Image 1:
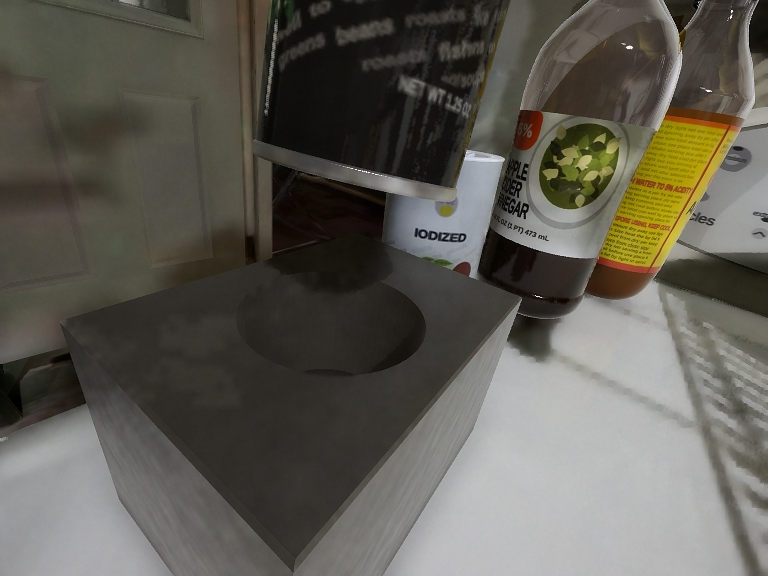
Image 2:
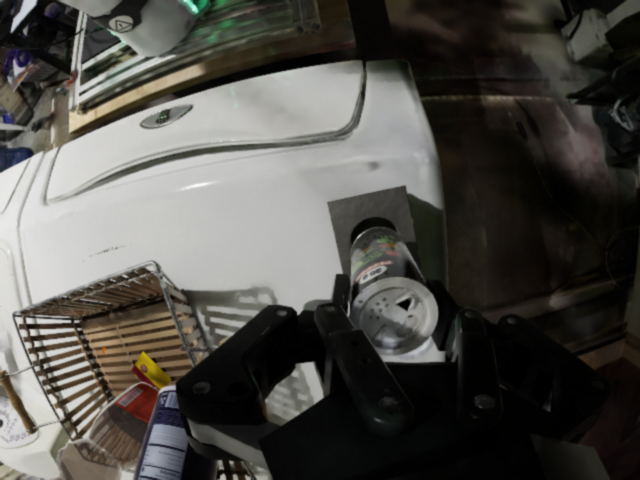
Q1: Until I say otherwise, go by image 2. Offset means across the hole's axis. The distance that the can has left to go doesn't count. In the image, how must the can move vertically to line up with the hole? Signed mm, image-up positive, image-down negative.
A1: +3.2 mm
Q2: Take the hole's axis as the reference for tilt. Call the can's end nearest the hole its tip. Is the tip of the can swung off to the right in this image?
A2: No.
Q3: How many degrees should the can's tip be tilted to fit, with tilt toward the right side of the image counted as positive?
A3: 2°
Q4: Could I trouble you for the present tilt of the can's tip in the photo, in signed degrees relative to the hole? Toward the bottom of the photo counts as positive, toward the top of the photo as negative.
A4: -9°
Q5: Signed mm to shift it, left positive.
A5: 1.1 mm
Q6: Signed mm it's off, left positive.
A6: -1.1 mm
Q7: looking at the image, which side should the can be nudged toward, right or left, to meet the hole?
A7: left
